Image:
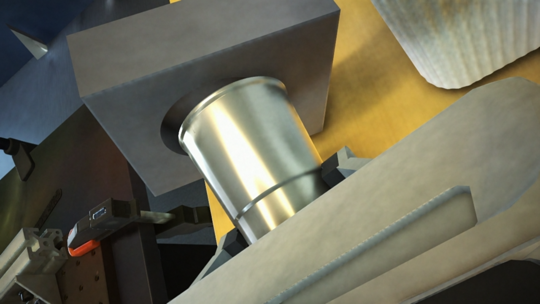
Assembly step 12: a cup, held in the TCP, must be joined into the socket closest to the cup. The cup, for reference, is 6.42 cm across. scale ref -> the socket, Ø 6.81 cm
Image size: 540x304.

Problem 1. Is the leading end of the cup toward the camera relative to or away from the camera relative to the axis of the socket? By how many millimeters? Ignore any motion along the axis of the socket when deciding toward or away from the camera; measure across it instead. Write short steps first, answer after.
Leading end at (234, 117), socket at (219, 120)
Gap along the axis ≈ 11.1 mm
Pushed straight in, it lands at (227, 102)
Its miss has a component of 12.9 px toward the camera
Scale that way ≈ 1.05 px/mm
Offset = 12.9 / 1.05 = 12.3 mm
Answer: Toward, 12.3 mm
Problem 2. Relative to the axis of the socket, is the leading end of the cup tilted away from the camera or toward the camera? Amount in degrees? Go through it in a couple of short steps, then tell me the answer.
If it were straight, the cup would be seen about 55° from end-on
It's seen about 61° from end-on
Its back end leans 61 - 55 = 6° away from the camera, so its leading end points toward the camera
Answer: Toward, 6 deg
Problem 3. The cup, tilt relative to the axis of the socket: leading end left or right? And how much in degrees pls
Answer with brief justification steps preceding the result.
Leading end at (234, 117)
50 mm back along its center line: (279, 195)
If it were straight, that would be at (271, 195)
The difference has a component of 8.1 px right
At about 2.06 px/mm, that's 8.1 / 2.06 = 3.9 mm
Its back end leans asin(3.9 / 50) = 4° that way, so its leading end points left
Answer: Left, 4 deg
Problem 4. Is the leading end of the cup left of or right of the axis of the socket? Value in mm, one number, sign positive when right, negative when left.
8.3
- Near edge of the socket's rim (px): (201, 85)
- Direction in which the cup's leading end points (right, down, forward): [-0.48, -0.80, 0.37]
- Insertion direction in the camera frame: [-0.40, -0.79, 0.47]
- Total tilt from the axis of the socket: 8 deg
